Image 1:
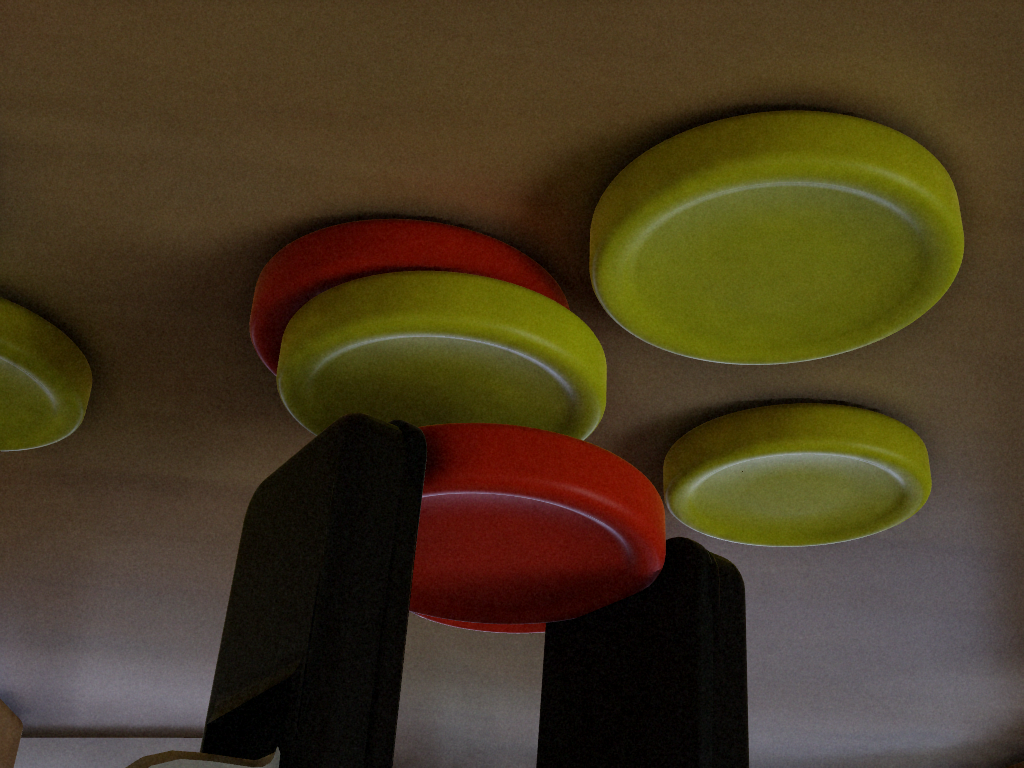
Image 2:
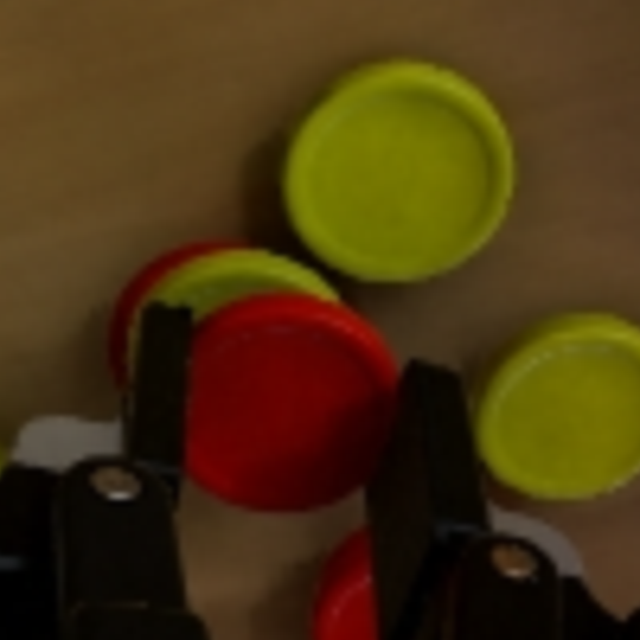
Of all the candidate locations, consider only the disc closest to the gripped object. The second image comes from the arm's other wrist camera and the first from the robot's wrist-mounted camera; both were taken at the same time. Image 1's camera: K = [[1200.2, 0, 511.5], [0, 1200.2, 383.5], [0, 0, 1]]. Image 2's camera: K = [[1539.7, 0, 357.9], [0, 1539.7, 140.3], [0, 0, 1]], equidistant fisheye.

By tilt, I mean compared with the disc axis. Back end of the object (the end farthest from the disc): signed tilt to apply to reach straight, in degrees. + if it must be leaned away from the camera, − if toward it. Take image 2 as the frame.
3.4°
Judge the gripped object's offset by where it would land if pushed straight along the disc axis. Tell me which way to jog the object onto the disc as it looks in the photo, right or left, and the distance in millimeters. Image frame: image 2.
Left, 5.1 millimeters
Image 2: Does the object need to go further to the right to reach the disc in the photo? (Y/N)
N
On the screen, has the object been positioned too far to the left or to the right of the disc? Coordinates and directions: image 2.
It has been positioned too far to the right.
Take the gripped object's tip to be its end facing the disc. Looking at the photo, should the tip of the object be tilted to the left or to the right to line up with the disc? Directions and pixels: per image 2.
To the left.
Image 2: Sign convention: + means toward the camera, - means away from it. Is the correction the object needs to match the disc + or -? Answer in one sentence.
The correction is -.
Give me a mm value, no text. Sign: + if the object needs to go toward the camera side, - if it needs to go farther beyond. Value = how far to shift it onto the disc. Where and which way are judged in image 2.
-1.8
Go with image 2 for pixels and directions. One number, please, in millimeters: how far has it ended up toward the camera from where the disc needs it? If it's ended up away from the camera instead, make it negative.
+1.8 mm
